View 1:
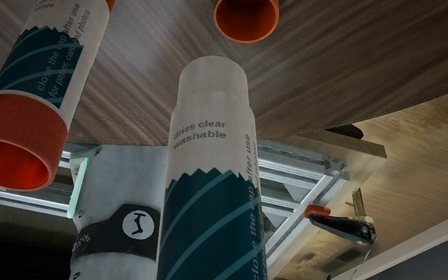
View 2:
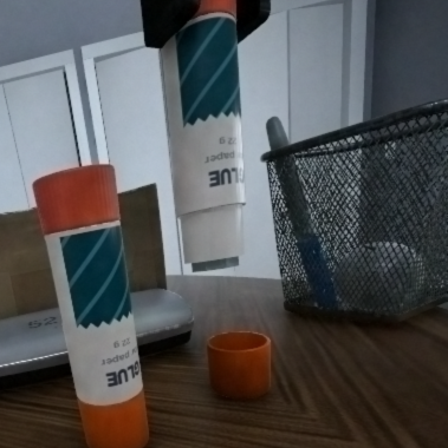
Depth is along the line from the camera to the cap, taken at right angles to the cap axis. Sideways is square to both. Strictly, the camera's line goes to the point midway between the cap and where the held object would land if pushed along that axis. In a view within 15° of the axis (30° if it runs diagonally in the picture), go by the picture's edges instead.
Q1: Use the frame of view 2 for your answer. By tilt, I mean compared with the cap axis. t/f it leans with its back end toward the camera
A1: false
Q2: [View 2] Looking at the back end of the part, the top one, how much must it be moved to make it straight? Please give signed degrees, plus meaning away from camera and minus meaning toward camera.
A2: -6°
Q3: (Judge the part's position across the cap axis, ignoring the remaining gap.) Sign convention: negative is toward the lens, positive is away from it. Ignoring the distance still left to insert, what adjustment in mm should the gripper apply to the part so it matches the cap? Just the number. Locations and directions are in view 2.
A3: 7
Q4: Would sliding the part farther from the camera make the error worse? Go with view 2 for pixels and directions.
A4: No
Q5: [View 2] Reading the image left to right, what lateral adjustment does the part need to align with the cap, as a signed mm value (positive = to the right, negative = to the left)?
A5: +7 mm
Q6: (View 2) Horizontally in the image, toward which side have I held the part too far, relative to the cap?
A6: The left.
